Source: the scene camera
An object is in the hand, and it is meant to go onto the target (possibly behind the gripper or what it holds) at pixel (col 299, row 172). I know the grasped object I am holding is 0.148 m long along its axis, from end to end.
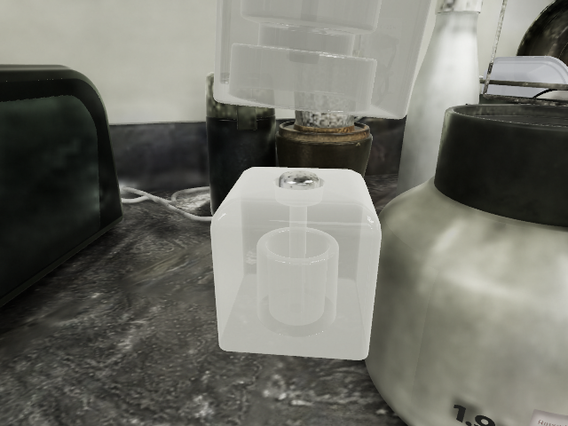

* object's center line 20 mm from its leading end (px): [308, 22]
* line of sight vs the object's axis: 84°
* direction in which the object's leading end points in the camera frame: [-0.11, 0.91, 0.40]
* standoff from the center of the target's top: 22.2 mm
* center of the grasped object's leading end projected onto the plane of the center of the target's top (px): [297, 173]
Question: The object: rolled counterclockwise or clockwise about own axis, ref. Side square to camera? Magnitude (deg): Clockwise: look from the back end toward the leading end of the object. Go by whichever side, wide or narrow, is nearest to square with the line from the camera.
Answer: counterclockwise, 10°
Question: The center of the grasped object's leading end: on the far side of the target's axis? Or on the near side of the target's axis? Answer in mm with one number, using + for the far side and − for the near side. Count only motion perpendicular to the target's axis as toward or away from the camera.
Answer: -0.7
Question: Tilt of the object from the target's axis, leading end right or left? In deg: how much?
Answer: left, 6°
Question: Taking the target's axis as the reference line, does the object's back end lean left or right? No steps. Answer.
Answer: right
